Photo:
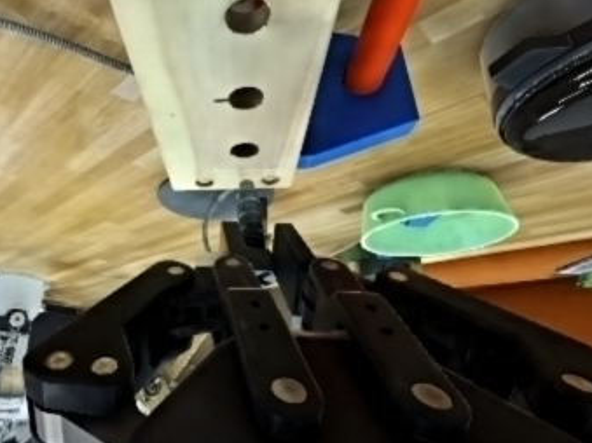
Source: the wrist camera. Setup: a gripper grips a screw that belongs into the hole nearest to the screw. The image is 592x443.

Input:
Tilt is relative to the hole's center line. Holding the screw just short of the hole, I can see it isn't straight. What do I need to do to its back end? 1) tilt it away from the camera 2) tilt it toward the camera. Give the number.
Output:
1
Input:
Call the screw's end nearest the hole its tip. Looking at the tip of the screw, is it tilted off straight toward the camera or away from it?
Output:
Away
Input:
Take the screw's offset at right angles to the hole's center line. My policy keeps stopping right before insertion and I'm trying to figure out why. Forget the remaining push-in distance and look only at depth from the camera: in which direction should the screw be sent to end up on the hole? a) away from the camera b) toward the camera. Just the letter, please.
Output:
b
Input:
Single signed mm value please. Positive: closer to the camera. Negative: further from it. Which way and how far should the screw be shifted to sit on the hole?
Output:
3.4
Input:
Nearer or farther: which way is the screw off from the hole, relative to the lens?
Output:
Farther
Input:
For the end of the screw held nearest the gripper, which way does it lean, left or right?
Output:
right
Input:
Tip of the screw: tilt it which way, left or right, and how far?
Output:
3° to the right
